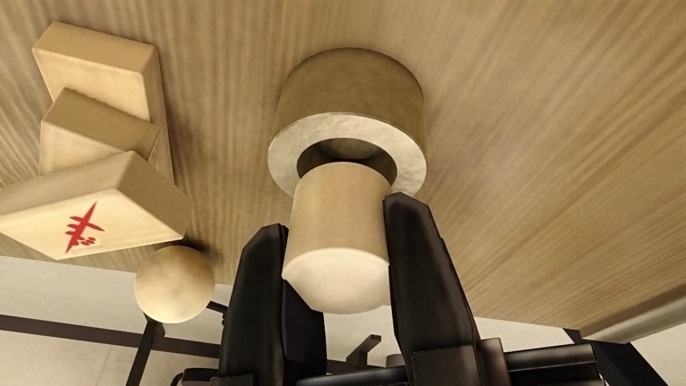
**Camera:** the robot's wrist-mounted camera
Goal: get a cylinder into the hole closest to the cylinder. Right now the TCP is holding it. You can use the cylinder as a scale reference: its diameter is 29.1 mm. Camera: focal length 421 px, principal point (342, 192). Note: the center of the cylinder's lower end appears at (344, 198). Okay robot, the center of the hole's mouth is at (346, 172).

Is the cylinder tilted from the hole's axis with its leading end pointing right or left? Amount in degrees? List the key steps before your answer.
Leading end at (344, 198)
20 mm back along its center line: (341, 253)
If it were straight, that would be at (338, 259)
The difference has a component of 2.2 px right
At about 3.77 px/mm, that's 2.2 / 3.77 = 0.6 mm
Its rear end leans asin(0.6 / 20) = 2° that way, so its leading end points left
=> Left, 2 deg
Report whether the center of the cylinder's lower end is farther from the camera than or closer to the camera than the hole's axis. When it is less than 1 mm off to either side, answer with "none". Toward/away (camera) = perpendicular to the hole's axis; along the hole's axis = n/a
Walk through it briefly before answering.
Leading end at (344, 198), hole at (346, 172)
Gap along the axis ≈ 8.3 mm
Pushed straight in, it lands at (345, 176)
Its miss has a component of 4.3 px farther from the camera
Scale that way ≈ 2.01 px/mm
Offset = 4.3 / 2.01 = 2.1 mm
=> Farther
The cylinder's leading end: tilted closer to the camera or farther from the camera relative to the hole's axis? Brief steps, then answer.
Leading end at (344, 198)
20 mm back along its center line: (341, 253)
If it were straight, that would be at (338, 259)
The difference has a component of 5.8 px closer to the camera
At about 1.71 px/mm, that's 5.8 / 1.71 = 3.4 mm
Its rear end leans asin(3.4 / 20) = 10° that way, so its leading end points farther from the camera
=> Farther
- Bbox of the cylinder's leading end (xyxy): [294, 161, 393, 230]
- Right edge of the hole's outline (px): (396, 176)
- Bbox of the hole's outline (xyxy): [296, 137, 397, 200]
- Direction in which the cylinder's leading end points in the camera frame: [0.03, -0.71, 0.71]
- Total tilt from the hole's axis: 10 deg
